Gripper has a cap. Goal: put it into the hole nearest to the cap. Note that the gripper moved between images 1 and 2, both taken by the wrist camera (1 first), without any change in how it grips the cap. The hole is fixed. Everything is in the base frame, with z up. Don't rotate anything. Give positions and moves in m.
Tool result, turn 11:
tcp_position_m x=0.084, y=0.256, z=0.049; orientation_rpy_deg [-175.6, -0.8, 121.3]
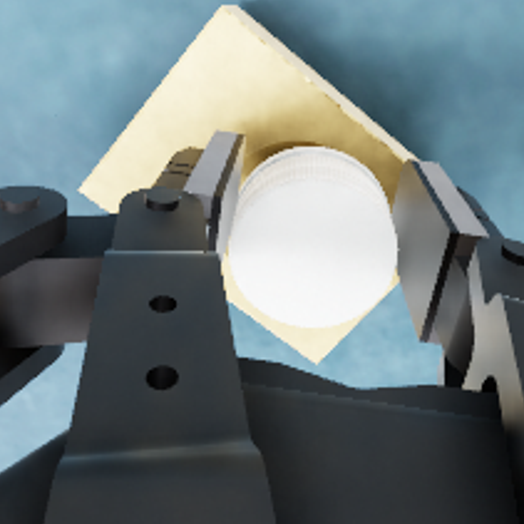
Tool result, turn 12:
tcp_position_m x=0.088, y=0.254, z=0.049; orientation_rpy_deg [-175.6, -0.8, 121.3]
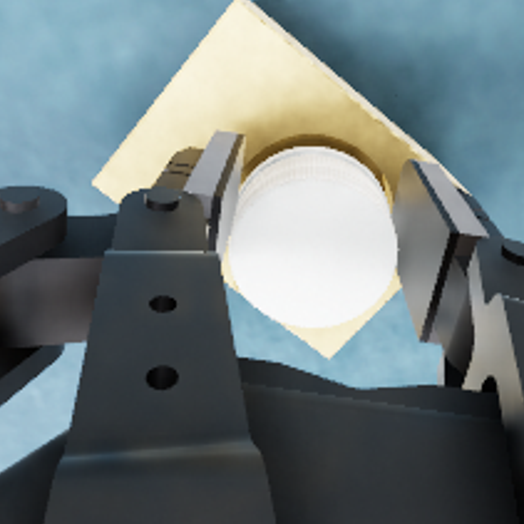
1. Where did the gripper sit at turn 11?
x=0.084, y=0.256, z=0.049
